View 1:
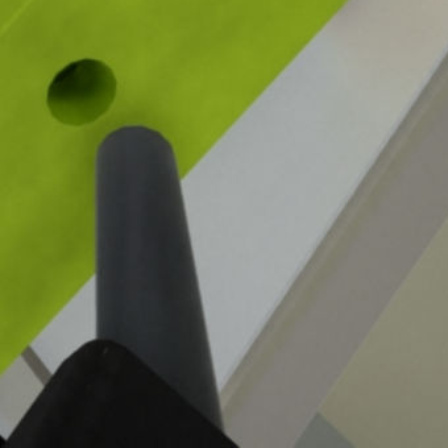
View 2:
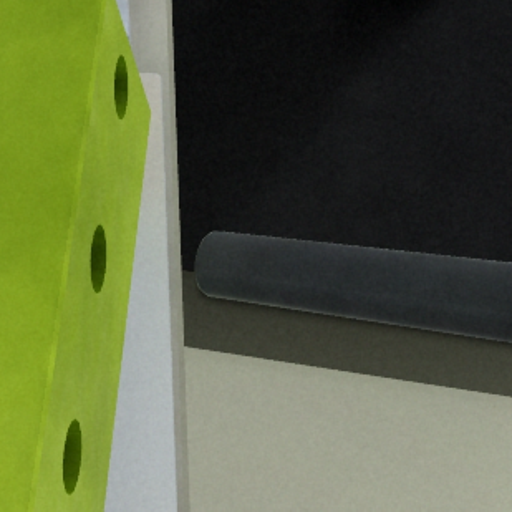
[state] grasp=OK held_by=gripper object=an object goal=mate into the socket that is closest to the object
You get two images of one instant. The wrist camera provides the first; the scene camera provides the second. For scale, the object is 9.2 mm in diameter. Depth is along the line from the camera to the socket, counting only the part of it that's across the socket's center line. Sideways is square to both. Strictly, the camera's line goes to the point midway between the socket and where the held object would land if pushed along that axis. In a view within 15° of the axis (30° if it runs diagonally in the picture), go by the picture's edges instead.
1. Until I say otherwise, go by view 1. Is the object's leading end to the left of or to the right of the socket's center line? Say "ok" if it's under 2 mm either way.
ok
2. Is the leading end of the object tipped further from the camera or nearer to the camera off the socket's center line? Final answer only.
Further
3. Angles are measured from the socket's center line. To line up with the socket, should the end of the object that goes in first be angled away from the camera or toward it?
toward
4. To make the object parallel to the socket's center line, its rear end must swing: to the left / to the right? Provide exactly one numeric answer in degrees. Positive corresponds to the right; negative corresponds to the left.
+16
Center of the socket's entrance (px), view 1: (82, 92)
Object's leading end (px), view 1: (135, 157)
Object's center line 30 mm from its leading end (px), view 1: (151, 341)
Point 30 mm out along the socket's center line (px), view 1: (195, 236)
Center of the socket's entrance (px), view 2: (98, 258)
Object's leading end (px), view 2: (209, 263)
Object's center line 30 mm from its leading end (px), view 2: (426, 291)
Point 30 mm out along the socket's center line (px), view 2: (317, 267)
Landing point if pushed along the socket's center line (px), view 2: (98, 258)
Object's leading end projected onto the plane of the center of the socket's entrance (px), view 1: (83, 92)
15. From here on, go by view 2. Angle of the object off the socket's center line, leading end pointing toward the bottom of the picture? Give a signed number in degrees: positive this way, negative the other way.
-4
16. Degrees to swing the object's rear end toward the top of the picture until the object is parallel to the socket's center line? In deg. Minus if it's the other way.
+4
